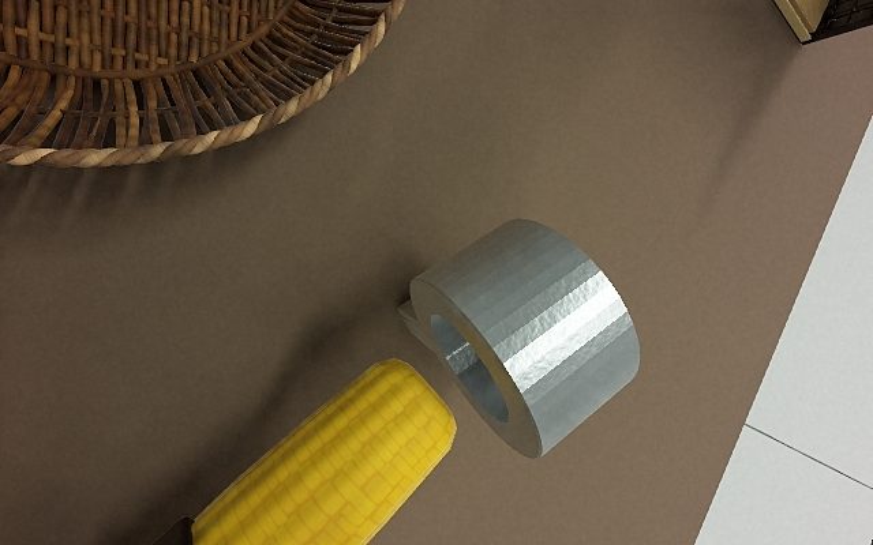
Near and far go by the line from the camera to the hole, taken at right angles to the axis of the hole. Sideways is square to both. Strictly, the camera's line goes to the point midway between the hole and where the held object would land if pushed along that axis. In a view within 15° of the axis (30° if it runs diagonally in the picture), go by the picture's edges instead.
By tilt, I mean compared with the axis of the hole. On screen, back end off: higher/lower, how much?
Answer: Lower, 8.2°

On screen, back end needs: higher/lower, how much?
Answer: Higher, 8.2°

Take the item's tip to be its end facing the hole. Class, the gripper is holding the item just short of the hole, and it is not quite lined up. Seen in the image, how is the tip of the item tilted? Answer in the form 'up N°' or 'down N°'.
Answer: up 8.2°

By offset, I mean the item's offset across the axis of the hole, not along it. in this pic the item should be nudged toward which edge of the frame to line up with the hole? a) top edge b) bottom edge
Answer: b

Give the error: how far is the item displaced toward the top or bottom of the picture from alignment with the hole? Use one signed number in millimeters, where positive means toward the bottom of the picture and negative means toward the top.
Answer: -2.2 mm

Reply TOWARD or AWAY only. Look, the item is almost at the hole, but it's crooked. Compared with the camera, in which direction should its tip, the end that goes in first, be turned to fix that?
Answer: AWAY

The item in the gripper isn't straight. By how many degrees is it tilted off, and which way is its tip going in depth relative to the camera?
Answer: 3.7°, tip toward the camera

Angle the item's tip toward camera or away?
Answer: away
